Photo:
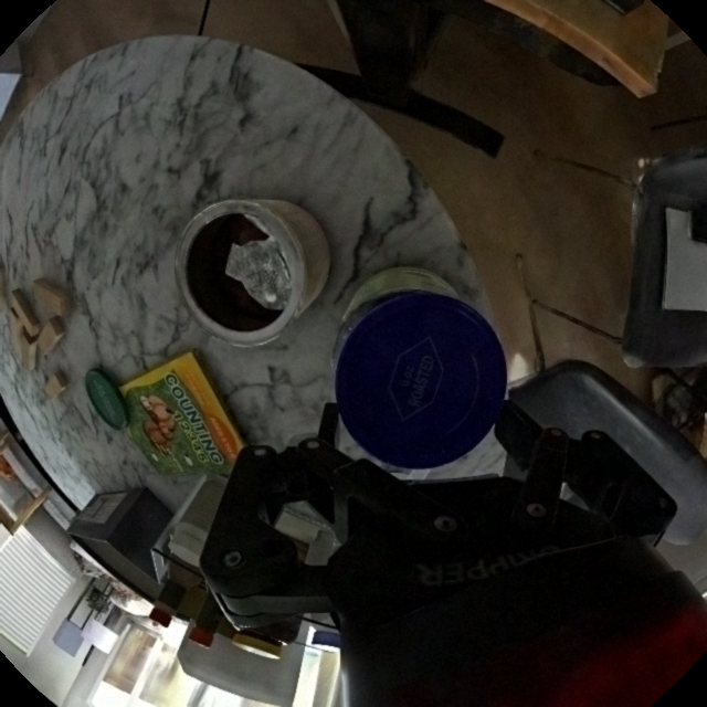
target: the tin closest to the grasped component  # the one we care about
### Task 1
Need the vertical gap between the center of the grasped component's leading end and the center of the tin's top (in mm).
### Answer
18 mm
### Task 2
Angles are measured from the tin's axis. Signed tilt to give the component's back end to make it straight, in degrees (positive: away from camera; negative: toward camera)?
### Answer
+20°
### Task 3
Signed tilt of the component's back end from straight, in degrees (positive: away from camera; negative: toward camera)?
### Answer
-20°
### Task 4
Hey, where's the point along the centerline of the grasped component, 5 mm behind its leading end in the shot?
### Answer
(426, 384)
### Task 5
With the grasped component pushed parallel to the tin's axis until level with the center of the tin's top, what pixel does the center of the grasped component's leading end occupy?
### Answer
(422, 366)
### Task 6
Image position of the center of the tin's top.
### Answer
(407, 366)
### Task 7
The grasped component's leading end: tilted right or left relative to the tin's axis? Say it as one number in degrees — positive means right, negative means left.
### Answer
-13
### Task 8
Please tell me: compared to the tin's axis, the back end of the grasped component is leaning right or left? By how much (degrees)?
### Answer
right, 13 degrees
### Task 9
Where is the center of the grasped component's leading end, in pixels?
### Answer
(424, 383)
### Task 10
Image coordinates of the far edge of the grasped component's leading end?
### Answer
(432, 463)
